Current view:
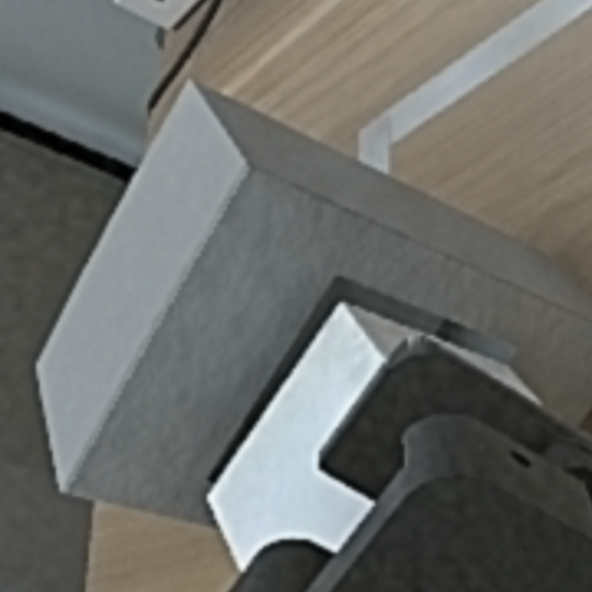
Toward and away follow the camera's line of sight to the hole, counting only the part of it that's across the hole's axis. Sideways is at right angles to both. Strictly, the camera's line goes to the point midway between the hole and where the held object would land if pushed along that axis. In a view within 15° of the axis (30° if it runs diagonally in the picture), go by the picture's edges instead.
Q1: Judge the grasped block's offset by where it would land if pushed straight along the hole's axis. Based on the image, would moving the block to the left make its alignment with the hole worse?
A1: Yes
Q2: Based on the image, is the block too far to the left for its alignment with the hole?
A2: Yes
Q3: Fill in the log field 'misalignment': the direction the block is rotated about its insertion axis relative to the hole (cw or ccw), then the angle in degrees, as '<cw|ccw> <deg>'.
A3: cw 2
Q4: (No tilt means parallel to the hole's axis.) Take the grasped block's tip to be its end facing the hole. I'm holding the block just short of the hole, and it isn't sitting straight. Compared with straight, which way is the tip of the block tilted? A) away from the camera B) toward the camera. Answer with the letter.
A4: B
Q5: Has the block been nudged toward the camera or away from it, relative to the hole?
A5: Toward it
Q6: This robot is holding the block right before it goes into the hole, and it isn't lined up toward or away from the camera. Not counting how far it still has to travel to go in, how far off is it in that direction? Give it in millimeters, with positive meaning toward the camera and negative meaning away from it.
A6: +4.6 mm
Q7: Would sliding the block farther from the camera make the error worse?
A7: No
